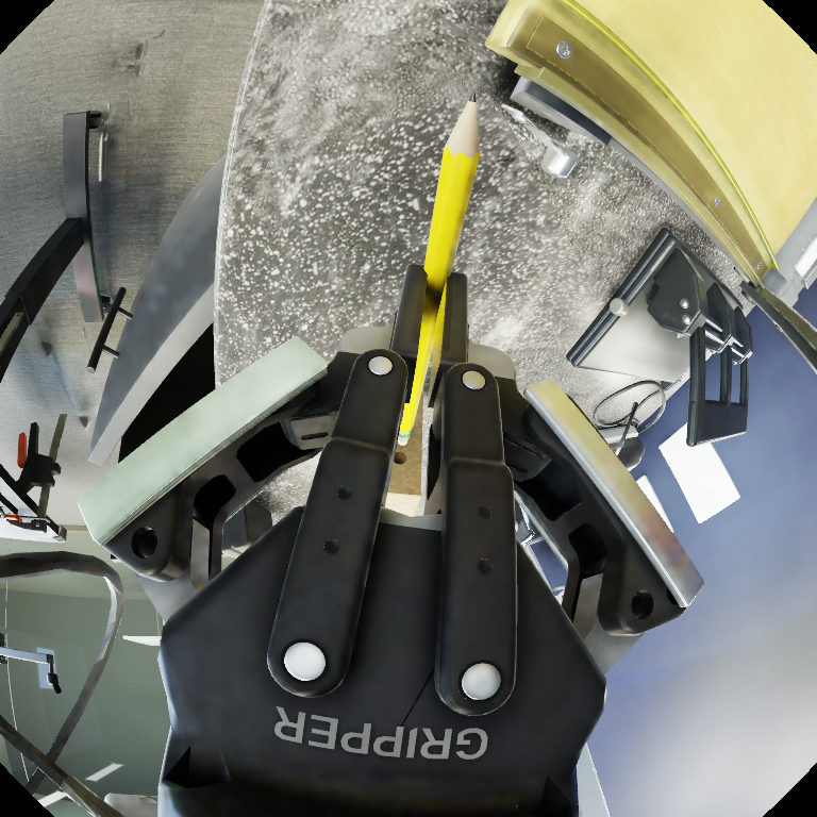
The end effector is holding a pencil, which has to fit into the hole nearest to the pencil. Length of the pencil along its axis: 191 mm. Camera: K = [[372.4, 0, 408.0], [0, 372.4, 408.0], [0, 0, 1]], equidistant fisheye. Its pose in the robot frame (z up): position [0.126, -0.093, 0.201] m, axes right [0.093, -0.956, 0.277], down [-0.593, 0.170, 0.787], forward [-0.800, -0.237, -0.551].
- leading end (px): (402, 441)
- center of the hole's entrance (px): (399, 458)
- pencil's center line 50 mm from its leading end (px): (410, 404)
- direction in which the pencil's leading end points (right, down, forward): [-0.09, 0.43, 0.90]
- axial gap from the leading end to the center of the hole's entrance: 15.7 mm
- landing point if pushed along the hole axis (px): (399, 453)
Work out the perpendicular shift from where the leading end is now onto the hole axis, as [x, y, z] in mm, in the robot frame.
[0.0, 1.0, 2.9]
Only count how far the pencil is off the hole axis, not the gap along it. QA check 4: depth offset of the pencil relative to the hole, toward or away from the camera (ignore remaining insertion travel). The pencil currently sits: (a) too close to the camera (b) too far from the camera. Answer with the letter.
b
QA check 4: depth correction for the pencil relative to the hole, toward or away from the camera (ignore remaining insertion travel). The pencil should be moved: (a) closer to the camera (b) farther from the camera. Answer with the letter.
a
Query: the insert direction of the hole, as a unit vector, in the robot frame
[-1.00, 0.02, 0.00]
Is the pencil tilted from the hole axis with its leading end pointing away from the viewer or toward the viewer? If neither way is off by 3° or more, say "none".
away
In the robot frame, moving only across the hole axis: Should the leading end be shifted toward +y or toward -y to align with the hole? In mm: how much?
+y, 1.0 mm
